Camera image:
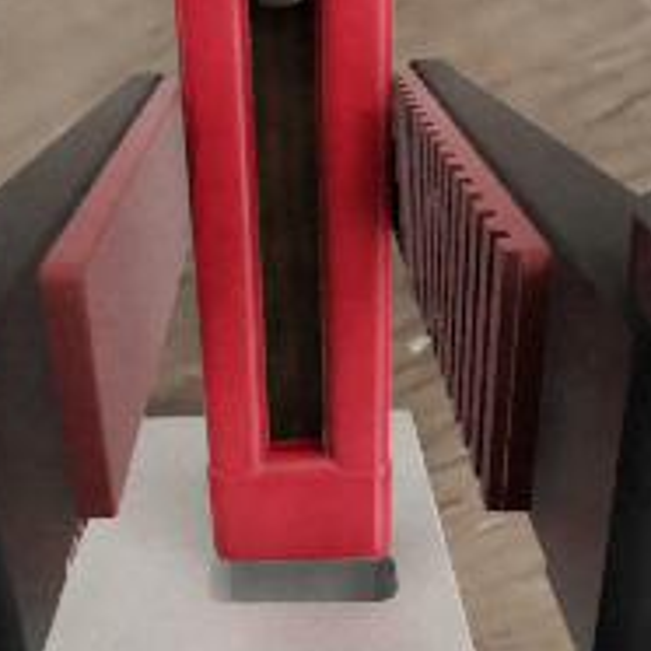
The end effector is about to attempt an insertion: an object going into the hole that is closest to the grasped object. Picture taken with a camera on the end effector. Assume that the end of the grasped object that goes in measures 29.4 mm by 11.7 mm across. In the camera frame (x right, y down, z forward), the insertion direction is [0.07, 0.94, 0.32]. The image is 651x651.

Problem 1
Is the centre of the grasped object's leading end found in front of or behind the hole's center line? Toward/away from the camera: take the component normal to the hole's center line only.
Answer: Behind
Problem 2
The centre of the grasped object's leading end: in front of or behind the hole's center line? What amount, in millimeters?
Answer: Behind, 6.3 mm
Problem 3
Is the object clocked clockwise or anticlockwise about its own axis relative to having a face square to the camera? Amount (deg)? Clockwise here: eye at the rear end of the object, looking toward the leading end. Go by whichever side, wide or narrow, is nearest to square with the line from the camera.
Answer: 0 deg
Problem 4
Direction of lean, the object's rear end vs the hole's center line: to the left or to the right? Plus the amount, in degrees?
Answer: Right, 1 deg
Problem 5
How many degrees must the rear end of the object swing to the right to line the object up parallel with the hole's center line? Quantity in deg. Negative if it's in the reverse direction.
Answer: -1
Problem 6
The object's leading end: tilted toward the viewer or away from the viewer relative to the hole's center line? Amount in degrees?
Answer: Away, 1 deg
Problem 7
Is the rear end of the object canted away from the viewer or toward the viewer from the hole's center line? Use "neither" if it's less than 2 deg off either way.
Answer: neither
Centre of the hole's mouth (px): (301, 576)
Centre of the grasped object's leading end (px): (301, 546)
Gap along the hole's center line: 1.0 mm
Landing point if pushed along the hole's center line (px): (301, 551)
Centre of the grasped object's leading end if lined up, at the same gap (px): (301, 570)
